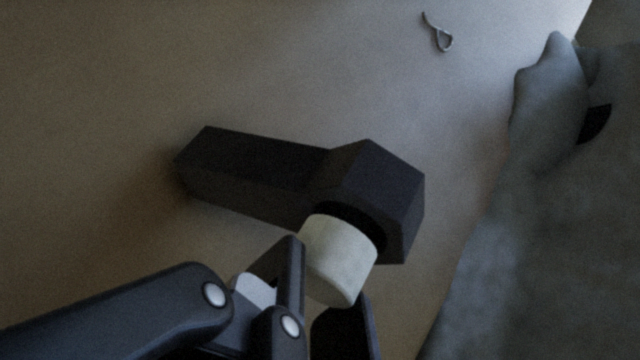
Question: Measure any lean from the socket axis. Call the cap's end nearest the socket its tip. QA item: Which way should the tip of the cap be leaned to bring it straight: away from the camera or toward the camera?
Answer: The tip should be leaned 5° away from the camera.
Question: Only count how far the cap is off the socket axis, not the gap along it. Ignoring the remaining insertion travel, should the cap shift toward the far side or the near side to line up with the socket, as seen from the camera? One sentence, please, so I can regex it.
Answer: It should shift toward the far side.
